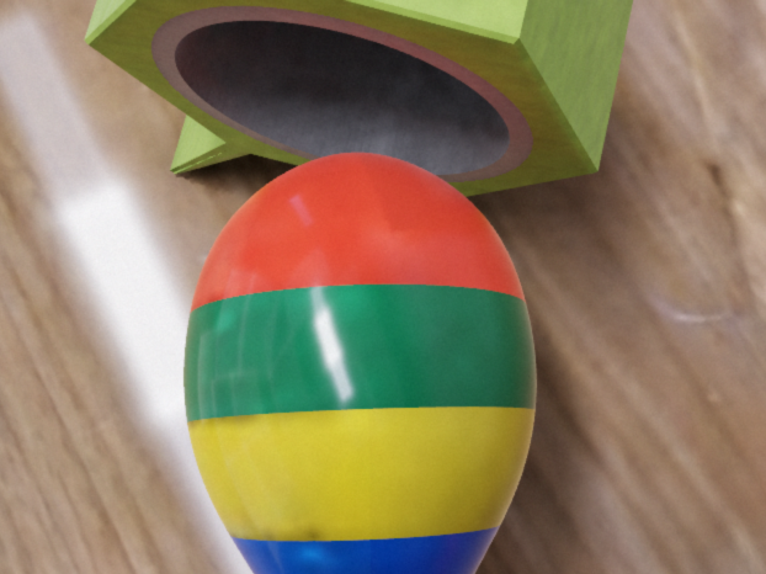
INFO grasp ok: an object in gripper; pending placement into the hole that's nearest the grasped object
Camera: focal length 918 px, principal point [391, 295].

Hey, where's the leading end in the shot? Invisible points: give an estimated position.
[354, 157]

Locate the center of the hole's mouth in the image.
[342, 109]

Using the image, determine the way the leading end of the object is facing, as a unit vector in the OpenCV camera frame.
[-0.03, -0.99, 0.17]

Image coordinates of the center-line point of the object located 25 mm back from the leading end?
[358, 301]

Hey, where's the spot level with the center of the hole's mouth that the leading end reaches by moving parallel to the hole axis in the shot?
[364, 121]

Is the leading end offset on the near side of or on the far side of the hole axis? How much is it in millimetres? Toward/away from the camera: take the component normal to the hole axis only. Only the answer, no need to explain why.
2.7 mm to the far side

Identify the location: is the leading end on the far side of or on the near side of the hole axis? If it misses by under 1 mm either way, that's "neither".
Far side

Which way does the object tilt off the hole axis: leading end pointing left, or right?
Left

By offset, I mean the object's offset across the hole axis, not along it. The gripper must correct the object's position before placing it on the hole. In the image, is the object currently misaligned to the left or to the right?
To the right
